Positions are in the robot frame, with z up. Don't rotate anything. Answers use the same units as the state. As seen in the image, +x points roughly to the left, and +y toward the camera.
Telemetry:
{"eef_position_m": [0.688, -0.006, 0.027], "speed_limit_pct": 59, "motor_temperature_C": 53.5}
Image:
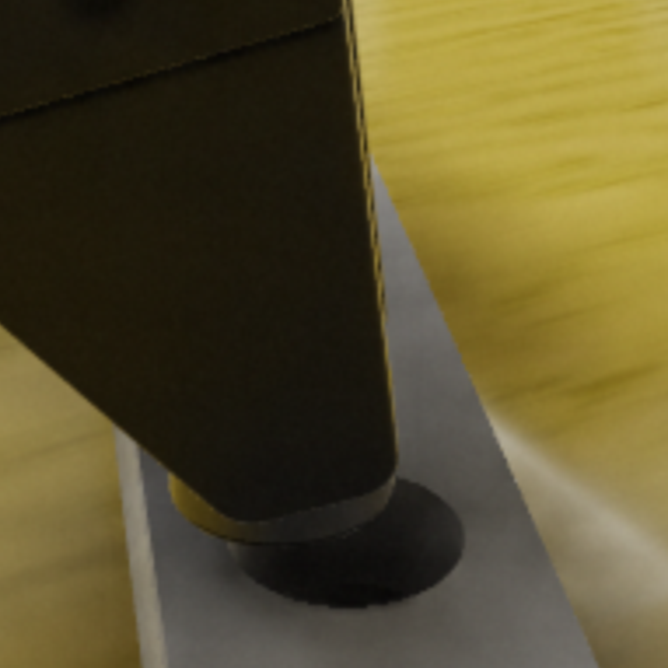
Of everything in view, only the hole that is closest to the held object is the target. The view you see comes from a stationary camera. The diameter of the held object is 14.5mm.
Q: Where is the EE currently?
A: [0.688, -0.006, 0.027]
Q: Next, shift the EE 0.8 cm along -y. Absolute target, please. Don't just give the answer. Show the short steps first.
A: Now at [0.688, -0.006, 0.027]
Move by [0.000, -0.008, 0.000]
x: 0.688 + 0.000 = 0.688
y: -0.006 - 0.008 = -0.014
z: 0.027 + 0.000 = 0.027
Answer: [0.688, -0.014, 0.027]
